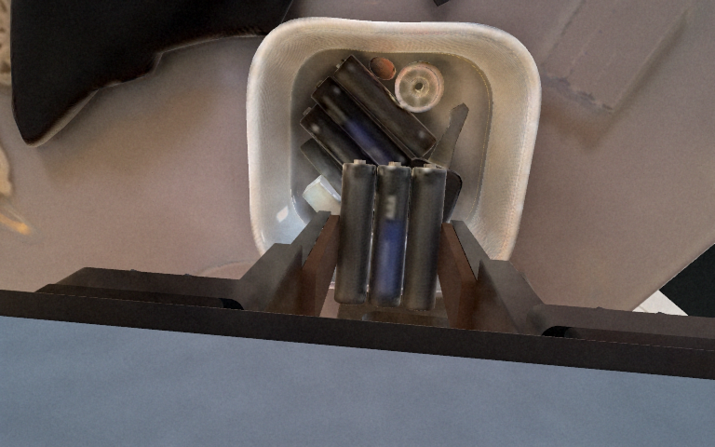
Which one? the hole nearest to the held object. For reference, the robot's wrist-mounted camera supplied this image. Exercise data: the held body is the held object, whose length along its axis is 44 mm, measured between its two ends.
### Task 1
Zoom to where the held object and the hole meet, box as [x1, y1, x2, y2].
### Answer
[270, 90, 560, 380]
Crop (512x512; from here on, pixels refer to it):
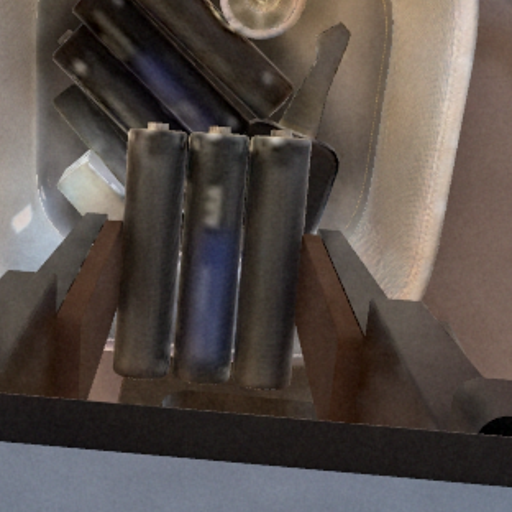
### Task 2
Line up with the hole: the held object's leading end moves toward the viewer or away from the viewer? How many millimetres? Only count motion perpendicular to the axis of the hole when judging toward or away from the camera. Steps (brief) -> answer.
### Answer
Leading end at (200, 378), hole at (248, 411)
Gap along the axis ≈ 11.4 mm
Pushed straight in, it lands at (196, 432)
Its miss has a component of 27.4 px toward the viewer
Scale that way ≈ 3.06 px/mm
Offset = 27.4 / 3.06 = 9.0 mm
Answer: away, 9.0 mm
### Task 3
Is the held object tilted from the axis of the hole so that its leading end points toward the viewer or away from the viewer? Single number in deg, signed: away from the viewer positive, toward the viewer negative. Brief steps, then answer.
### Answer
If it were straight, the held object would be seen about 59° from end-on
It's seen about 73° from end-on
Its rear end leans 73 - 59 = 14° away from the viewer, so its leading end points toward the viewer
Answer: -14
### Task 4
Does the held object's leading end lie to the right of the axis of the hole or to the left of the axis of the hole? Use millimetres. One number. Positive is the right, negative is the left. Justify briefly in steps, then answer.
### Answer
Leading end at (200, 378), hole at (248, 411)
Gap along the axis ≈ 11.4 mm
Pushed straight in, it lands at (196, 432)
Its miss has a component of 49.8 px to the left
Scale that way ≈ 5.37 px/mm
Offset = 49.8 / 5.37 = 9.3 mm
Answer: -9.3
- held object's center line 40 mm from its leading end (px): (217, 152)
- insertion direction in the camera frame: [-0.05, 0.93, 0.37]
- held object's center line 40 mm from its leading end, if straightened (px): (218, 161)
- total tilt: 14 degrees
